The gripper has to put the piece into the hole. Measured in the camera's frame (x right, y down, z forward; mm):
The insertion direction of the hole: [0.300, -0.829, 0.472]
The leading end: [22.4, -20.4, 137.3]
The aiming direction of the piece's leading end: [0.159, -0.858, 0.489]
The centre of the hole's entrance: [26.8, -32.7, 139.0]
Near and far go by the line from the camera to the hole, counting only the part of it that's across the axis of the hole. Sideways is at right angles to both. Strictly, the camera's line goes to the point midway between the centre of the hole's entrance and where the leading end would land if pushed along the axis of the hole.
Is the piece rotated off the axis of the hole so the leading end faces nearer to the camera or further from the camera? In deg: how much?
0°

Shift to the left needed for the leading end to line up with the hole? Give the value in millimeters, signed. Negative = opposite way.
-1

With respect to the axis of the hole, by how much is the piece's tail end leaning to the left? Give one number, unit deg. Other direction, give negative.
-8

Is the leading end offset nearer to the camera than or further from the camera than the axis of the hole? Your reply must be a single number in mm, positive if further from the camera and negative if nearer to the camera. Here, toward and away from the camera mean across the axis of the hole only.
5
